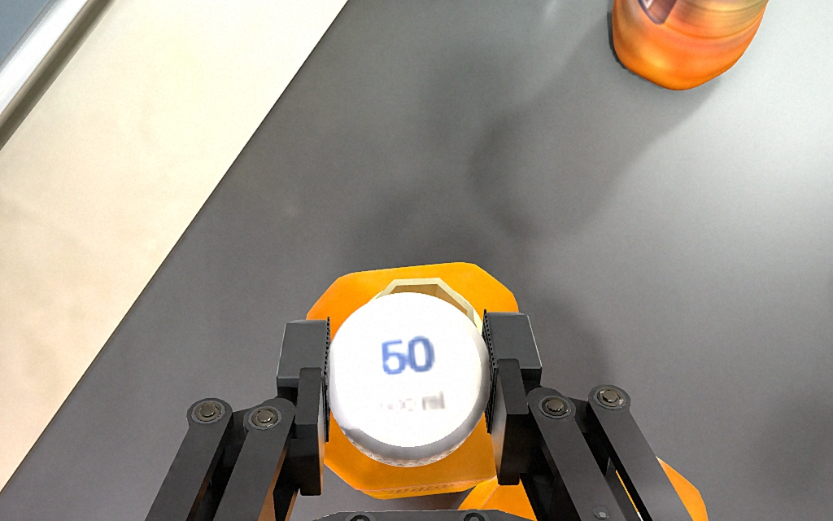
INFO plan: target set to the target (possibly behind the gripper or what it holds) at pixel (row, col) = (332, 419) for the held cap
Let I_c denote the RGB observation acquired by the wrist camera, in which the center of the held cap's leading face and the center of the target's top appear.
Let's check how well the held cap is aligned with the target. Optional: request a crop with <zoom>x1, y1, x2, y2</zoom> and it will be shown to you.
<zoom>250, 81, 690, 521</zoom>
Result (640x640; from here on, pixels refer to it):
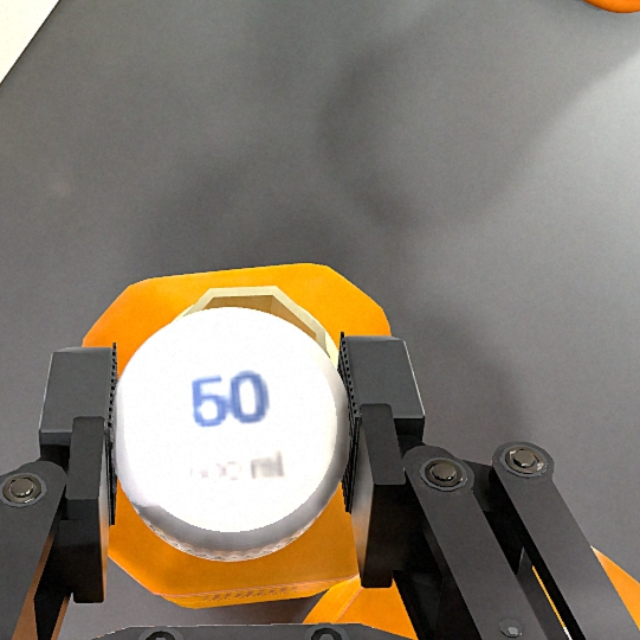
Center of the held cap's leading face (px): (229, 446)
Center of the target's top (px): (246, 365)
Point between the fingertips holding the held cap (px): (227, 376)
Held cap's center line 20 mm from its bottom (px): (230, 424)
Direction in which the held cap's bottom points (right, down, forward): [-0.02, 0.29, 0.96]
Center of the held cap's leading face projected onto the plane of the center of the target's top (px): (229, 452)
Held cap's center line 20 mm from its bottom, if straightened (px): (228, 425)
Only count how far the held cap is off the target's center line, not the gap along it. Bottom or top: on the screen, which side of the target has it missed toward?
bottom
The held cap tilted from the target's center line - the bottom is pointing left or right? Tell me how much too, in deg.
Left, 1°
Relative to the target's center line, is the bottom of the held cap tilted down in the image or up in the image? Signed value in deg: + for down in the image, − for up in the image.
0
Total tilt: 1°
